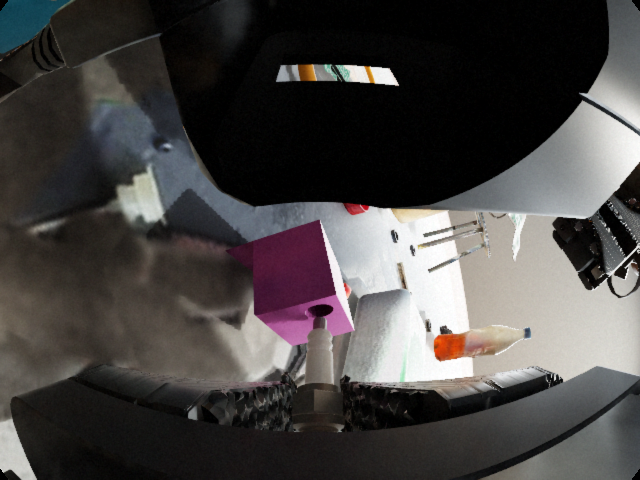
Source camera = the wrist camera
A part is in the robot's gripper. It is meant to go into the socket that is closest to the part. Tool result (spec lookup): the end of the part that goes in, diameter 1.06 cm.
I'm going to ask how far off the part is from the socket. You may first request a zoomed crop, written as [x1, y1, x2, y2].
[250, 280, 370, 400]
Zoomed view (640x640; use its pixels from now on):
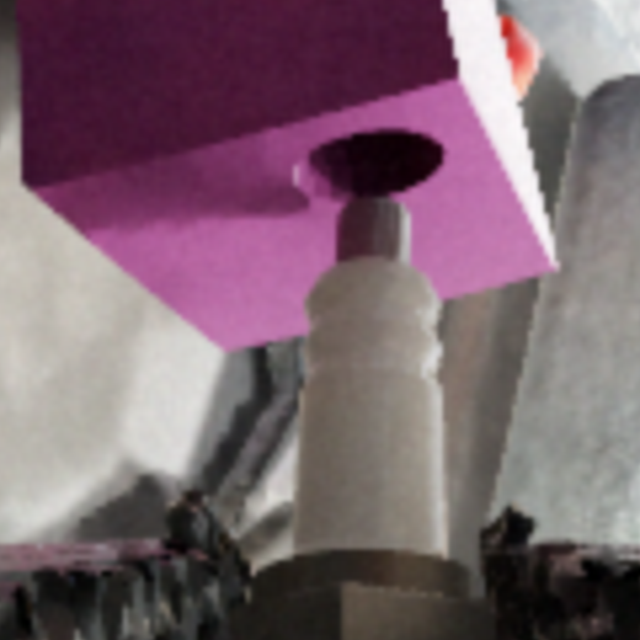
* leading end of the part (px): [373, 212]
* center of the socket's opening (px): [369, 167]
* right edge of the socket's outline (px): [445, 153]
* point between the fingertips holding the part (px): [360, 627]
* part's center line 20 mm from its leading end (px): [370, 435]
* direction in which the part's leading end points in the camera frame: [0.01, -0.64, 0.77]
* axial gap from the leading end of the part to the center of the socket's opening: 1.9 mm
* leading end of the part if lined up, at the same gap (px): [373, 188]
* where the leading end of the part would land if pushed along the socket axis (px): [369, 191]
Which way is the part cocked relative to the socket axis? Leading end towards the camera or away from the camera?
away
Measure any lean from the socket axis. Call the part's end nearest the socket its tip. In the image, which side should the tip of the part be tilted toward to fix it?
Left
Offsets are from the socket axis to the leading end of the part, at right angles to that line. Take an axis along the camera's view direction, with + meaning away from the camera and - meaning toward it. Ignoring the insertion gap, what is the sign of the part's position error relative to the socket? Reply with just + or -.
+
